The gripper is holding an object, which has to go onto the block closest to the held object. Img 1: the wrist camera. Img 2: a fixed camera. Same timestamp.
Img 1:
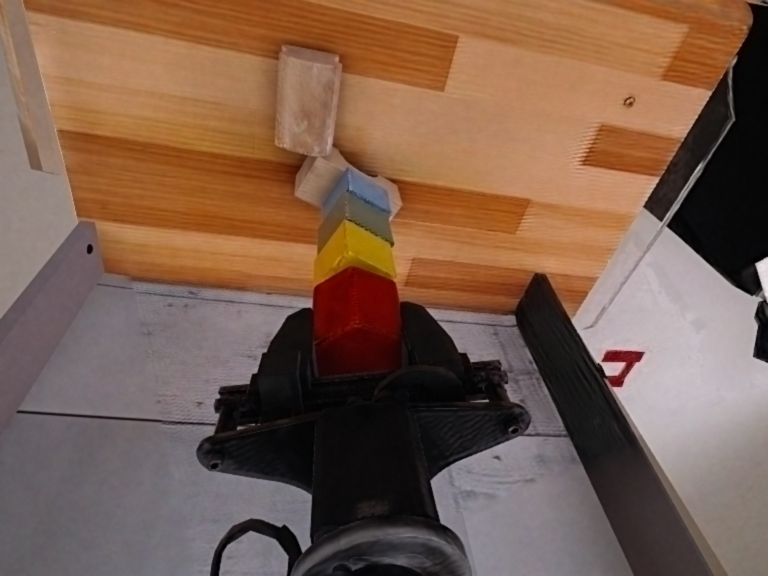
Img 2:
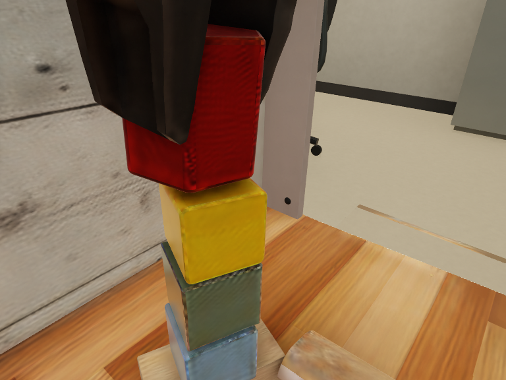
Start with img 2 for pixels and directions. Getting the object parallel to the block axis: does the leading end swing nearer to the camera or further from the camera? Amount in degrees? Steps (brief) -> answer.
Leading end at x=194, y=162
10 mm back along its center line: x=194, y=134
If it were straight, that would be at x=192, y=133
The difference has a component of 0.3 px nearer to the camera
At about 1.01 px/mm, that's 0.3 / 1.01 = 0.3 mm
Its back end leans asin(0.3 / 10) = 2° that way, so its leading end points further from the camera
=> Nearer, 2°
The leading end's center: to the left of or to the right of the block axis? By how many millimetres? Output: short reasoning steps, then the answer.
Leading end at x=194, y=162, block at x=210, y=179
Gap along the axis ≈ 4.9 mm
Pushed straight on, it lands at x=195, y=176
Its miss has a component of 14.4 px to the left
Scale that way ≈ 3.0 px/mm
Offset = 14.4 / 3.0 = 4.8 mm
=> Left, 4.8 mm
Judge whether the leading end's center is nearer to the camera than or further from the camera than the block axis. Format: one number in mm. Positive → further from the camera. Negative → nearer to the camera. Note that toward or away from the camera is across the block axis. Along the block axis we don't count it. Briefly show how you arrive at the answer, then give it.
Img 2: leading end at x=194, y=162, block at x=210, y=179
Img 1: leading end at x=356, y=303, block at x=355, y=286
Let g be the gap along the axis, d the offset away from img 2's camera, and s the offset to the right in img 2
s ≈ -4.8 mm
In img 2 it looks 5.8 mm out along the axis: 0.9 g + 0.44 d + 0.01 s = 5.8
In img 1 it looks 0.0 mm across the axis (right is positive): -0.82 d - 0.57 s = 0.0
Solving: g = 4.9 mm, d = 3.3 mm
=> 3.3
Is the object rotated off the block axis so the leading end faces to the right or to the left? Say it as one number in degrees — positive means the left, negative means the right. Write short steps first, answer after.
Leading end at x=194, y=162
10 mm back along its center line: x=194, y=134
If it were straight, that would be at x=192, y=133
The difference has a component of 1.8 px to the right
At about 3.17 px/mm, that's 1.8 / 3.17 = 0.6 mm
Its back end leans asin(0.6 / 10) = 3° that way, so its leading end points to the left
=> 3
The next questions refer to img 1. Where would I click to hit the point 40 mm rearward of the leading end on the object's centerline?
x=360, y=363
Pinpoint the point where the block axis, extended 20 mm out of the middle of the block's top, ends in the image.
x=357, y=315
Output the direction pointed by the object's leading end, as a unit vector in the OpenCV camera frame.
[-0.09, -0.57, 0.82]
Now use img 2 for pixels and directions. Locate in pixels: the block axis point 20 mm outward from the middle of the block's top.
x=207, y=121
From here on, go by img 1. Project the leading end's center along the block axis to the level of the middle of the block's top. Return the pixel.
x=355, y=296
